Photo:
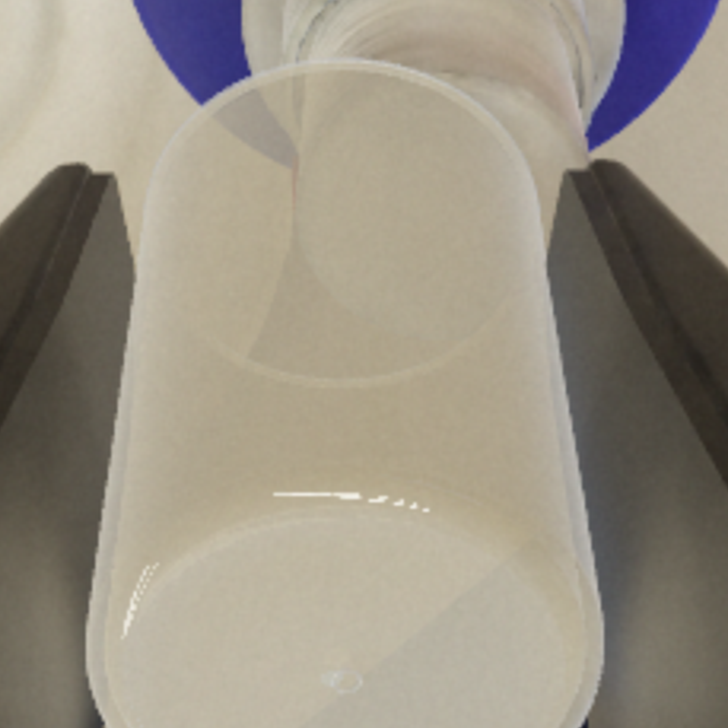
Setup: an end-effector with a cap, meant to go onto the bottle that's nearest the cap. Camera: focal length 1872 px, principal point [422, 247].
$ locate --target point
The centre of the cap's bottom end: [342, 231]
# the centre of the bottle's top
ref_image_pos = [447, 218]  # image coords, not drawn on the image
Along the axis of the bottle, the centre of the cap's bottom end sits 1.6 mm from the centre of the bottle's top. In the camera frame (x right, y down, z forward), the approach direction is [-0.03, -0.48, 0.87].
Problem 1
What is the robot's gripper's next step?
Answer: Swing the cap's tail end 5 deg nearer to the camera, pivoting on its leading end. Shift the cap 0.59 cm to the right. Then guide it straight on.
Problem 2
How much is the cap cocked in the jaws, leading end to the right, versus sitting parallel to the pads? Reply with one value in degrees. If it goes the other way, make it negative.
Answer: 0
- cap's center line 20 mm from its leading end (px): [344, 465]
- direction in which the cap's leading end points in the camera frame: [-0.04, -0.56, 0.83]
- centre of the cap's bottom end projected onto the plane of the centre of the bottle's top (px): [342, 218]
